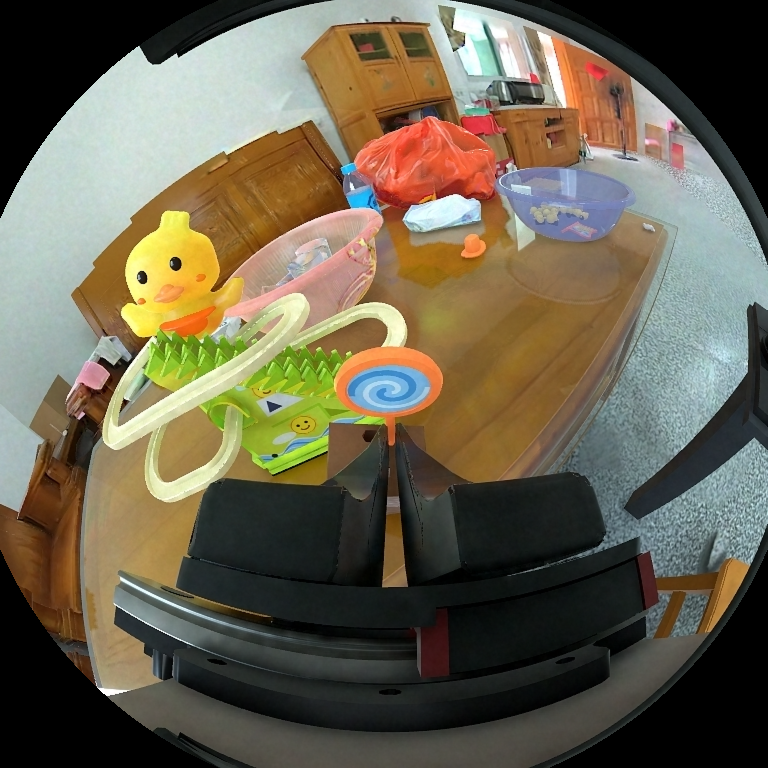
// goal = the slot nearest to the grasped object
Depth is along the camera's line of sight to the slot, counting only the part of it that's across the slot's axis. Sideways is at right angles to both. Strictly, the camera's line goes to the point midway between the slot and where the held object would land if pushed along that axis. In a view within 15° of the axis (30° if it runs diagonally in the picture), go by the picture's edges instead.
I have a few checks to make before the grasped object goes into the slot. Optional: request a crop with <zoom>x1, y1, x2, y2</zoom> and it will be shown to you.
<zoom>360, 310, 540, 490</zoom>
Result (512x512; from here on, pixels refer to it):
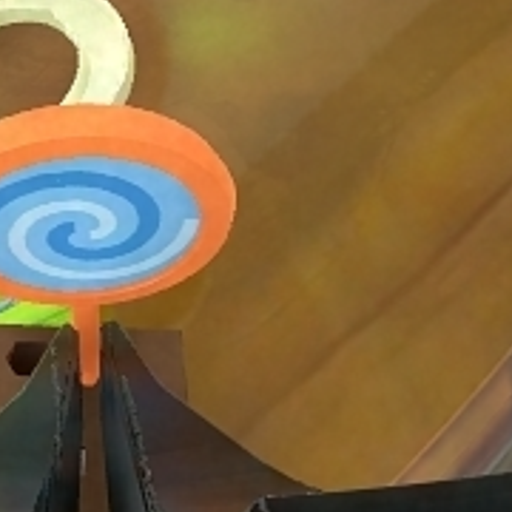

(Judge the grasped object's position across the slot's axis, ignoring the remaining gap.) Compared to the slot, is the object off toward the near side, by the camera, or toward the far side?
Toward the near side, 2.4 mm.

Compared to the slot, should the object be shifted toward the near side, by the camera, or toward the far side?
Toward the far side, 2.4 mm.
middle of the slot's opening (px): (67, 360)
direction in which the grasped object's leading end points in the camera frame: [0.04, 0.58, 0.81]
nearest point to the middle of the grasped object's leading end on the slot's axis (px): (69, 355)

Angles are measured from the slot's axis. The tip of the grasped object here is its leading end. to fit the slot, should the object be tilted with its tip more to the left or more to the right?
left

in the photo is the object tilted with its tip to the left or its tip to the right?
right
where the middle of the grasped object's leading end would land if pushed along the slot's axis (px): (85, 381)
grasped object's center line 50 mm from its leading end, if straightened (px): (154, 258)
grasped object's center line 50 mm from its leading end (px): (82, 235)
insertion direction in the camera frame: [-0.17, 0.51, 0.84]
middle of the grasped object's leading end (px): (87, 377)
